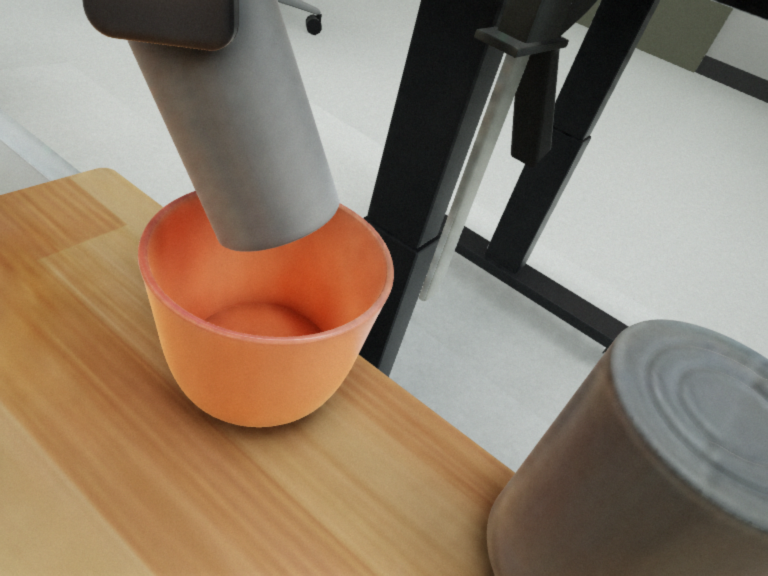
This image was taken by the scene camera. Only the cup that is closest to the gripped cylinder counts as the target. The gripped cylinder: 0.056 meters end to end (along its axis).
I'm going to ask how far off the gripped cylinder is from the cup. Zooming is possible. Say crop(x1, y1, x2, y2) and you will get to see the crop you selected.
crop(50, 0, 480, 430)
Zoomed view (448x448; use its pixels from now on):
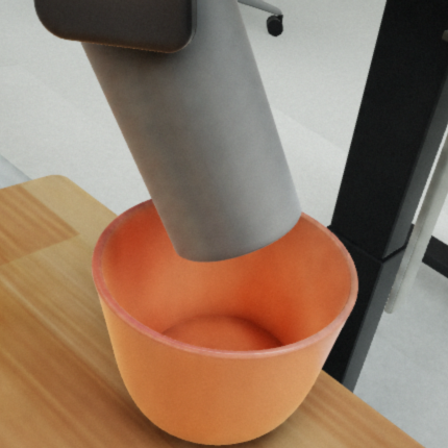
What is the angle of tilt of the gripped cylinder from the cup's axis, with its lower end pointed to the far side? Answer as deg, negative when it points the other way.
-11
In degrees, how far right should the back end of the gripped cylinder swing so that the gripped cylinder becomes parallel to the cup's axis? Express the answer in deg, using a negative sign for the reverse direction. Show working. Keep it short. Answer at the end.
Lower end at (239,229)
30 mm back along its center line: (185,87)
If it were straight, that would be at (256,94)
The difference has a component of 73.1 px left
At about 5.66 px/mm, that's 73.1 / 5.66 = 12.9 mm
Its back end leans asin(12.9 / 30) = 25° that way, so its lower end points right
Answer: 25
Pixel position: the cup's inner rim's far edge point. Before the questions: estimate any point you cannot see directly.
(241,194)
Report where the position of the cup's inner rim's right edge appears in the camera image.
(350,274)
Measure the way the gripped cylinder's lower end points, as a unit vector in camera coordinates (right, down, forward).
[0.23, 0.82, 0.53]
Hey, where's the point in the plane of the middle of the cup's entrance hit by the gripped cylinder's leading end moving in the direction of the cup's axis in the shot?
(235,260)
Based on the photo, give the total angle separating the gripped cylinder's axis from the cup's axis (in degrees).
28°
